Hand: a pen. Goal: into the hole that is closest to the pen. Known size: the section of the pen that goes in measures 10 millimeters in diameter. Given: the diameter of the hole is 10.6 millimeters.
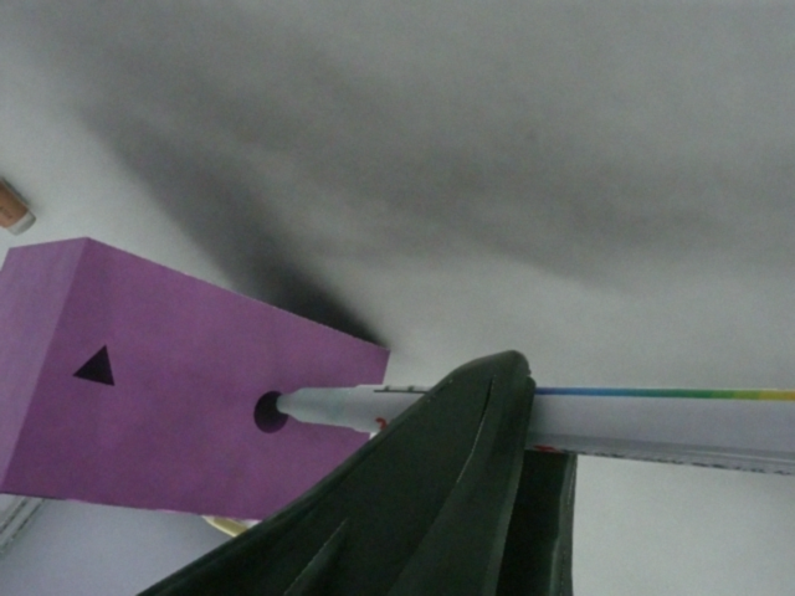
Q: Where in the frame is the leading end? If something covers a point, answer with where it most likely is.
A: (274, 403)
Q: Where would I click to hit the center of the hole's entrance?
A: (272, 412)
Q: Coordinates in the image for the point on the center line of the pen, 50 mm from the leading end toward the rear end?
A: (418, 411)
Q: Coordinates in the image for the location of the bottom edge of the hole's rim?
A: (266, 433)
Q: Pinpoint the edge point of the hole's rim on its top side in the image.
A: (277, 391)
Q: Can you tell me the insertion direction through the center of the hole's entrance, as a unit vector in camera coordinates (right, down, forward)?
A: [-0.70, -0.01, 0.72]
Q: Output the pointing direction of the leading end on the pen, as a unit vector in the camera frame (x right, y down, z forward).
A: [-0.70, 0.08, 0.71]
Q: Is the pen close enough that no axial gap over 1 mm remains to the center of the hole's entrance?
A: Yes
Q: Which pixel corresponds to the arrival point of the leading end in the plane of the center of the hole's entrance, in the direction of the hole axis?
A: (273, 402)
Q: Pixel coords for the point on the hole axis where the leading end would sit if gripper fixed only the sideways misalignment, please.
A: (272, 412)
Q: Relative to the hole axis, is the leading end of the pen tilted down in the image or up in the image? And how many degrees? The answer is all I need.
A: Down, 5 degrees
